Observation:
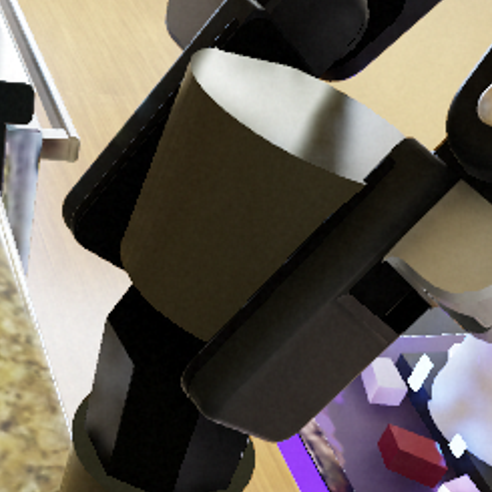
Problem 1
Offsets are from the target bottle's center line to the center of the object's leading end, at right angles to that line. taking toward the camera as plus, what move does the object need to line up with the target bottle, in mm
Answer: +3 mm
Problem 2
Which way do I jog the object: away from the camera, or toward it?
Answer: toward
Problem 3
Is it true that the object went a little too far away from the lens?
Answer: Yes
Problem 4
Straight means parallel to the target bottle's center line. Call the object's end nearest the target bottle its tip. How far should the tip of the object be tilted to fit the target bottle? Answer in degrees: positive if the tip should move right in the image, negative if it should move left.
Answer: +7°
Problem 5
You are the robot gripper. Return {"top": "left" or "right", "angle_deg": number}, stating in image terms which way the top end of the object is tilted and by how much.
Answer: {"top": "right", "angle_deg": 7}
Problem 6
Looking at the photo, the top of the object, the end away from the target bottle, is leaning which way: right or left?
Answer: right
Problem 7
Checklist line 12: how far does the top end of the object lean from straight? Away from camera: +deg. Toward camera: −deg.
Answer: 5°
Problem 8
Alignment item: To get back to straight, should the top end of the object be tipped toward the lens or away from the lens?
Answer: The top end should be tipped 5° toward the lens.
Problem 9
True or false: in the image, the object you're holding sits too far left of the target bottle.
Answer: False
